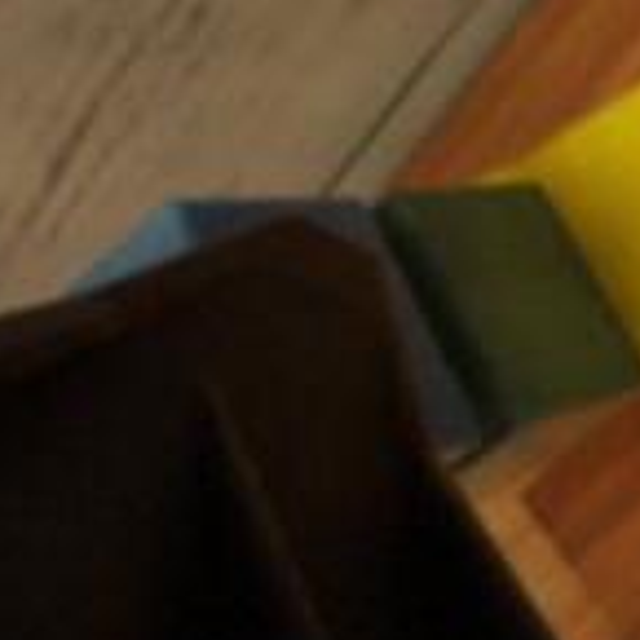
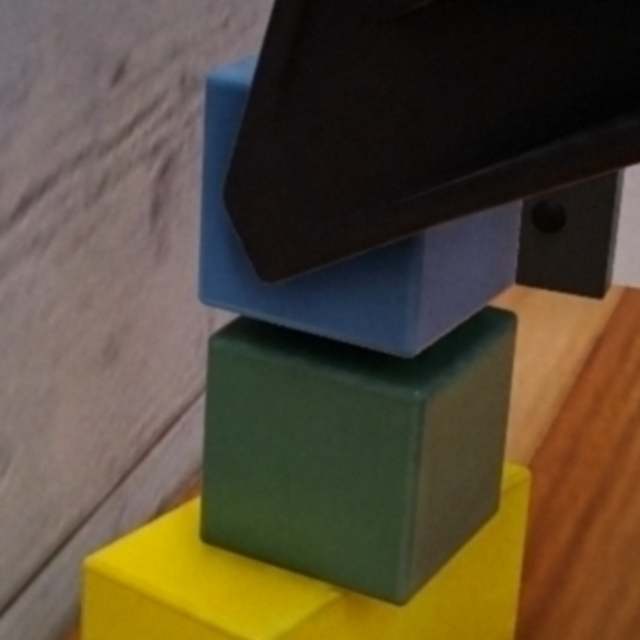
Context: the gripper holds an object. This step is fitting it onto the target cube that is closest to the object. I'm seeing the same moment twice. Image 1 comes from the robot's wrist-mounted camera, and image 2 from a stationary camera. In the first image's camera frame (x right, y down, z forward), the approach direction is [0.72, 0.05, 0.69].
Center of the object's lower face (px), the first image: (333, 381)
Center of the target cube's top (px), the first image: (366, 374)
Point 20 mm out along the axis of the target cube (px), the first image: (237, 400)
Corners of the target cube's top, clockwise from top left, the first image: (227, 329), (390, 184), (526, 425), (341, 553)
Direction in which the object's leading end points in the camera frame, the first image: [0.71, 0.09, 0.70]
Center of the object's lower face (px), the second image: (358, 297)
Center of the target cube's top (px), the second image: (366, 321)
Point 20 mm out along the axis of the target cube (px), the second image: (377, 169)
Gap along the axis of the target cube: 3.7 mm
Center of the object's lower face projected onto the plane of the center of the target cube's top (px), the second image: (356, 324)
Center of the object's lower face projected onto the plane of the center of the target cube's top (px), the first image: (355, 376)
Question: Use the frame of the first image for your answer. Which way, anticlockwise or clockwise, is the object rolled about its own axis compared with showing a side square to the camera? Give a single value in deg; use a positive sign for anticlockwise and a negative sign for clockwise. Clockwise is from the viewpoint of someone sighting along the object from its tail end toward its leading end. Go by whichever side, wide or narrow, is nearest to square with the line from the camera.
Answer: +22
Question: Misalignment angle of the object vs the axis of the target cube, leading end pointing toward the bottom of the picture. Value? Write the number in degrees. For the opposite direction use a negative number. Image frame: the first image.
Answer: +2
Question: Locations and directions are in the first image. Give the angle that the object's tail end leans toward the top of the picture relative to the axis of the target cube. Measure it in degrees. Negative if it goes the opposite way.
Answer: +2
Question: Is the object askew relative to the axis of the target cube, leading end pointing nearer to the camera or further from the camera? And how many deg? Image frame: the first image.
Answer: Further, 1°
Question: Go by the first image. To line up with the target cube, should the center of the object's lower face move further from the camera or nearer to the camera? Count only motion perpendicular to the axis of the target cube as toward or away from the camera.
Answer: Nearer
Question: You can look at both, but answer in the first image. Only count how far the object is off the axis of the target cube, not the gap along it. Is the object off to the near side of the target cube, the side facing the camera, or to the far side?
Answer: far
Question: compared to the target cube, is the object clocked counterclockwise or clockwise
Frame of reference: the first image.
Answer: clockwise
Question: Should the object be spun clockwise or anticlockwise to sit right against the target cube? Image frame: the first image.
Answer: anticlockwise
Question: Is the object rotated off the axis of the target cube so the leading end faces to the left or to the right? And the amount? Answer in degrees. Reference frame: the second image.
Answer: 0°
